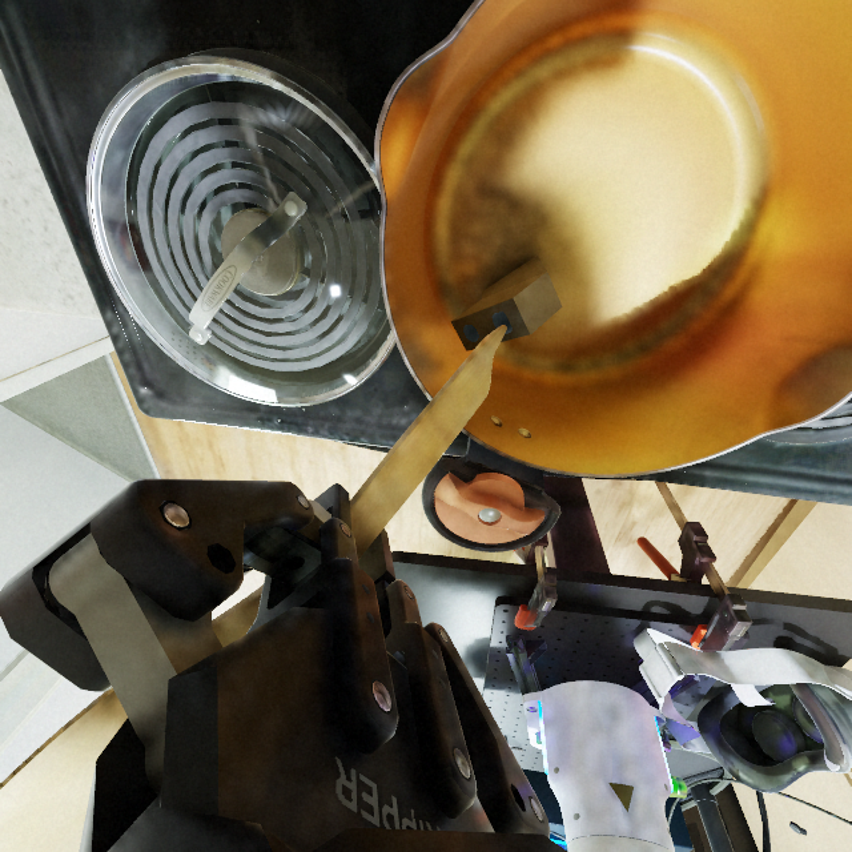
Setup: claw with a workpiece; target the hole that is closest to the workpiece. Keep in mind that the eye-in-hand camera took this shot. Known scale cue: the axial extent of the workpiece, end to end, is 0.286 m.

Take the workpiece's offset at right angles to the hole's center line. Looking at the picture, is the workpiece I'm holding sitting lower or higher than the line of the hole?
lower
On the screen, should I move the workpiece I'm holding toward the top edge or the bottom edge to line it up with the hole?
top
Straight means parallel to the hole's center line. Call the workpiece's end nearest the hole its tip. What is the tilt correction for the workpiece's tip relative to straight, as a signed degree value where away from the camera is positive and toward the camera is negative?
-4.9°
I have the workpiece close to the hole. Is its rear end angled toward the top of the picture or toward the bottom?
Bottom
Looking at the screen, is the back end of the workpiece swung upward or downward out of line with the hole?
downward
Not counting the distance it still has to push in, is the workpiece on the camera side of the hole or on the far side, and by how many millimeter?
On the camera side, 4.3 mm.
